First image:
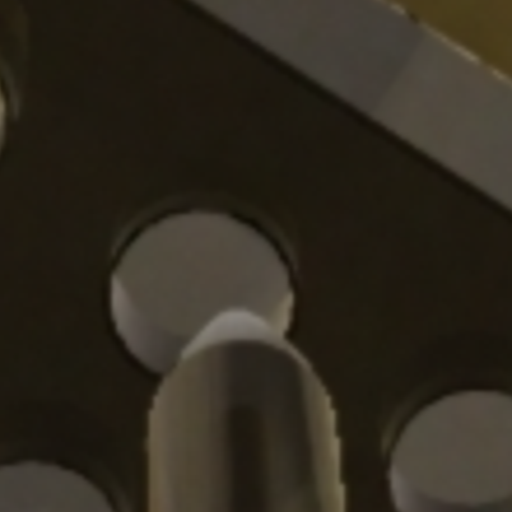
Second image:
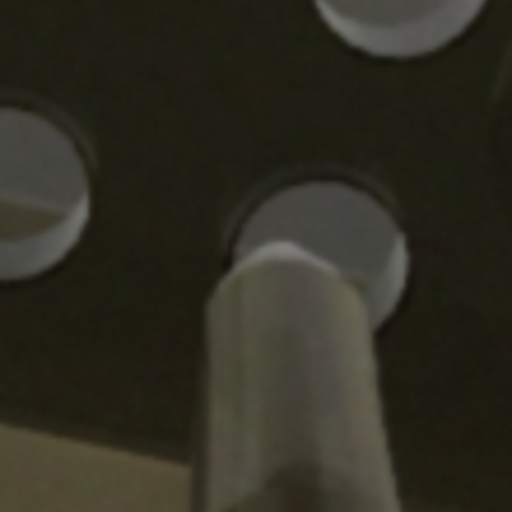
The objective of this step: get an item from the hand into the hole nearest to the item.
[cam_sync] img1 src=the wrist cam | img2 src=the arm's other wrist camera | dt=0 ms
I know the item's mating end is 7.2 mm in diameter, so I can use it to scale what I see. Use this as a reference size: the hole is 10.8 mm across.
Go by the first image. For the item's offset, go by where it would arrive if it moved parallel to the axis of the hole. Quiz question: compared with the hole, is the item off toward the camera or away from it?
Away from it
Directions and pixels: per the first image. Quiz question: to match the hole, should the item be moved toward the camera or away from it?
Toward it
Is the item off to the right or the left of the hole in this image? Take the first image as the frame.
The right
